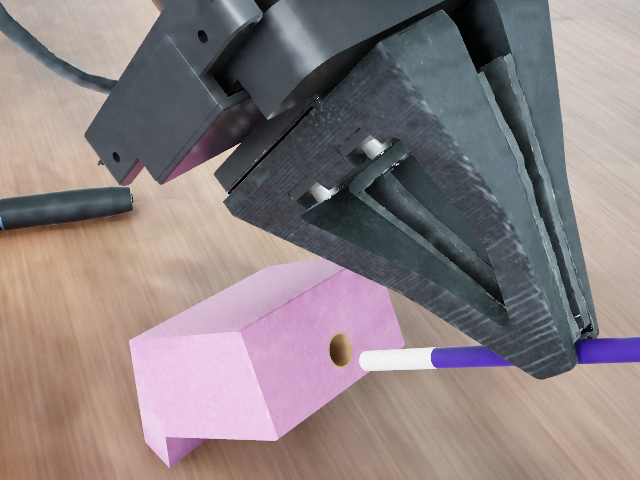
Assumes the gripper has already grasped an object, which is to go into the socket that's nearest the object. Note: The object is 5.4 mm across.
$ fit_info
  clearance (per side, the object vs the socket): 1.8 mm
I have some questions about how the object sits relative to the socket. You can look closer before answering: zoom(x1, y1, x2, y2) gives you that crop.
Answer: zoom(290, 270, 480, 460)
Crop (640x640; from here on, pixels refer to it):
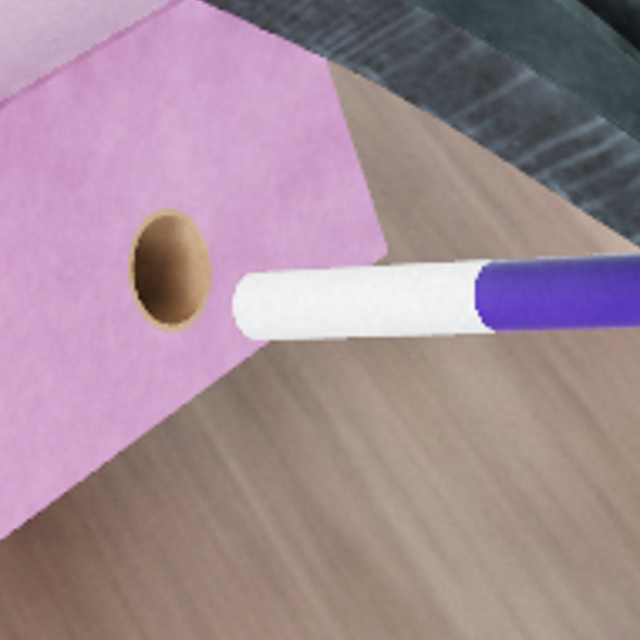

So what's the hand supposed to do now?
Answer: Tilt the object's back end 5° away from the camera, pivoting on its leading end. Move the object 3.3 mm up in the image. Then push it straight in.
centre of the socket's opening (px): [170, 270]
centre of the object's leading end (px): [257, 306]
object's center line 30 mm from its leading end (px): [538, 294]
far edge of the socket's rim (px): [207, 268]
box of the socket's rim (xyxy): [133, 215, 206, 325]
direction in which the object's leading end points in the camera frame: [-0.65, 0.12, 0.75]
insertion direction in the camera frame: [-0.72, 0.12, 0.68]
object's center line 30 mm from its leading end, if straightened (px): [561, 292]
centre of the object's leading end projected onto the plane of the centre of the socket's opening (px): [177, 310]
